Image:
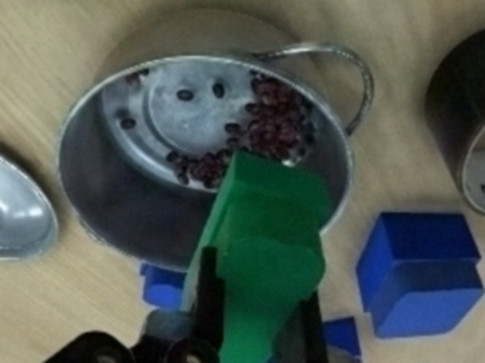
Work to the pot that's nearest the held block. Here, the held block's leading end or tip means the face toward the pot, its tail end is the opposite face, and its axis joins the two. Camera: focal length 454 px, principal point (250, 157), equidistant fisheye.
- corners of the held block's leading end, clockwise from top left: (235, 148), (324, 177), (258, 300), (183, 281)
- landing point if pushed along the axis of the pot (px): (247, 188)
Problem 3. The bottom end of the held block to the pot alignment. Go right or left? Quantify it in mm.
17.5 mm left
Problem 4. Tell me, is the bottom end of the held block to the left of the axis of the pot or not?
no
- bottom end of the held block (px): (248, 234)
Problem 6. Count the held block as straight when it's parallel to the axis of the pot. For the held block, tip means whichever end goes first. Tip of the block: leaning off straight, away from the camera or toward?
Away
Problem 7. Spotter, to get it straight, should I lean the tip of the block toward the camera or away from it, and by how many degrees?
Toward the camera, 13°
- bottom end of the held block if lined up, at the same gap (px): (199, 236)
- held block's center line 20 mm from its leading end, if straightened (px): (249, 281)
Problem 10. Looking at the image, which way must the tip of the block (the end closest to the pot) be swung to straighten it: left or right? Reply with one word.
left
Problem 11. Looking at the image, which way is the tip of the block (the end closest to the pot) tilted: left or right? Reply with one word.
right
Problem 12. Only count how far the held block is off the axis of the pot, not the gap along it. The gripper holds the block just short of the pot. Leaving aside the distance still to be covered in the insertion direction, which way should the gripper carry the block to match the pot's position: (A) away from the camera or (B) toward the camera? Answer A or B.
A
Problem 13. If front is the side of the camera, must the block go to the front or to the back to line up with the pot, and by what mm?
To the back, 1.7 mm.
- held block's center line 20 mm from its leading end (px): (248, 272)
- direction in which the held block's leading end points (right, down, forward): [-0.01, -0.48, 0.87]
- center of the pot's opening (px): (202, 190)
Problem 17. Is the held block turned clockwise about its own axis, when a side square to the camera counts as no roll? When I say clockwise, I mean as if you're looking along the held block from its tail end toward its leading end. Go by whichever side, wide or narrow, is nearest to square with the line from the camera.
yes
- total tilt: 13°
